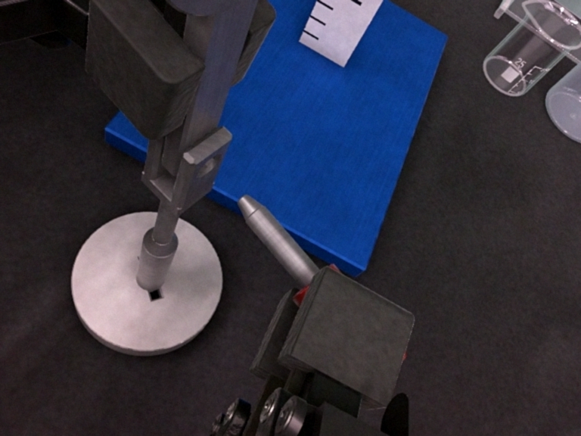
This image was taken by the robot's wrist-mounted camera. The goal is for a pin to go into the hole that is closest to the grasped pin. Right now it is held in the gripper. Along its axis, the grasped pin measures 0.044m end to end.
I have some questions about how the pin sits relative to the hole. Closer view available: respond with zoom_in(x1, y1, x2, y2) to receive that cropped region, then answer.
zoom_in(140, 100, 320, 280)
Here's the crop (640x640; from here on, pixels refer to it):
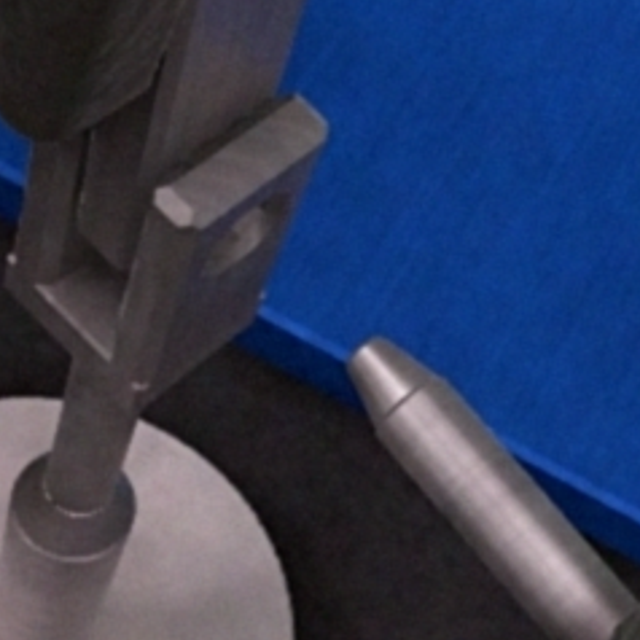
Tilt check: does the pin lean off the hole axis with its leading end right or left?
Right
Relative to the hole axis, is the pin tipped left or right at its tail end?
Left
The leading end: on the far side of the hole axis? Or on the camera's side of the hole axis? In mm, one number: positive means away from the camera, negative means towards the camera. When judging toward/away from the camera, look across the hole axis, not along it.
-6.7
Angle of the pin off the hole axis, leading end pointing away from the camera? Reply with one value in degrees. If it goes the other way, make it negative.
2
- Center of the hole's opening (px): (244, 233)
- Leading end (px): (361, 349)
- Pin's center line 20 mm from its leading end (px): (592, 618)
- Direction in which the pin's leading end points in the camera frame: [-0.65, -0.75, 0.10]
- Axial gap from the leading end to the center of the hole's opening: 11.2 mm
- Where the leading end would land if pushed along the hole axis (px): (225, 210)
